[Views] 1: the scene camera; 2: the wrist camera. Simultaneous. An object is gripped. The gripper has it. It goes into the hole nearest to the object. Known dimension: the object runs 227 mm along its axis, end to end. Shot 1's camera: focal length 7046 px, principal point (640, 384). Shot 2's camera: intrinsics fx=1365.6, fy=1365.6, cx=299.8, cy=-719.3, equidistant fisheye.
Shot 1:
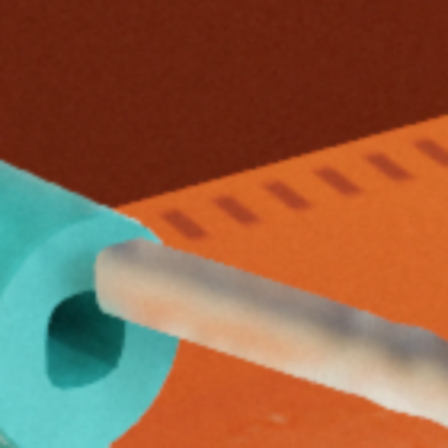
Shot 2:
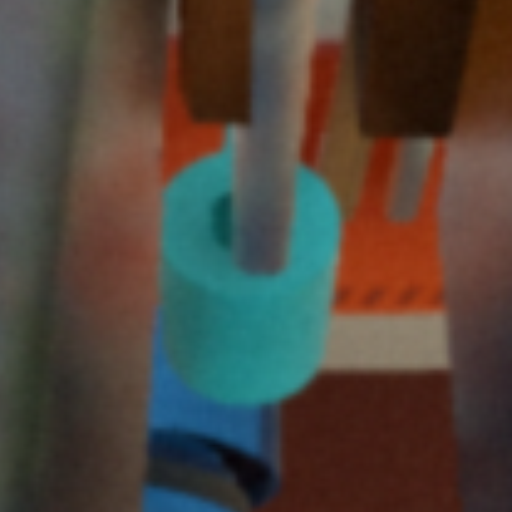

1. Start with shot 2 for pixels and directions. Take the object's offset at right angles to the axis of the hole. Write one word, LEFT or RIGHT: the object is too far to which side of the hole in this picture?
RIGHT
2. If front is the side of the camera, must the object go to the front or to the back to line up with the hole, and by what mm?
To the back, 6.9 mm.
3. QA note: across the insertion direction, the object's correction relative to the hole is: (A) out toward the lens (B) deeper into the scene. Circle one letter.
B
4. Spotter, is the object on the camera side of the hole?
Yes
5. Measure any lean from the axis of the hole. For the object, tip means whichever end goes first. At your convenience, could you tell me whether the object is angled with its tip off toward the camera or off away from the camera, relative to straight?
Away
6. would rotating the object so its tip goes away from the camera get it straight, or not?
no
